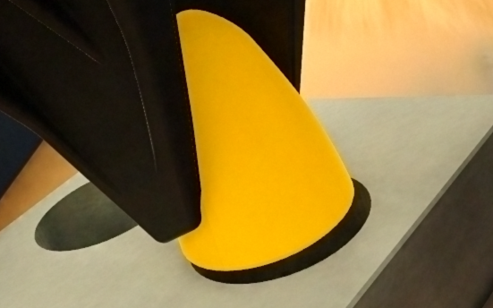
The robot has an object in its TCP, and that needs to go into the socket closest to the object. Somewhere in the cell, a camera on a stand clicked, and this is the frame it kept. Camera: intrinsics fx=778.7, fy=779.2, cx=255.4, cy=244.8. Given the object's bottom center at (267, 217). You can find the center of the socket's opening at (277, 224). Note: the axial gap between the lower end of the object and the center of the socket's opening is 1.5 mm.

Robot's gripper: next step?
Shift the object 1 mm right and 1 mm toward the camera. Then push it straight in.
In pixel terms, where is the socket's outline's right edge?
(367, 189)
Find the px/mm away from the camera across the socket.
2.7
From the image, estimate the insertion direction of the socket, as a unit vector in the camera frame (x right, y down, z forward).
[0.32, 0.80, 0.50]
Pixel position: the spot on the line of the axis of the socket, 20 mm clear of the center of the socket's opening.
(240, 126)
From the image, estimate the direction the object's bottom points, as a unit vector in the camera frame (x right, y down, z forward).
[0.34, 0.81, 0.48]
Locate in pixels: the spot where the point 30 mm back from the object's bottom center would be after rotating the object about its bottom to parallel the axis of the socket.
(208, 63)
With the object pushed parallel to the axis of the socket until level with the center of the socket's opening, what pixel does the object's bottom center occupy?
(269, 224)
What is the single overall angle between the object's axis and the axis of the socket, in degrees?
1°
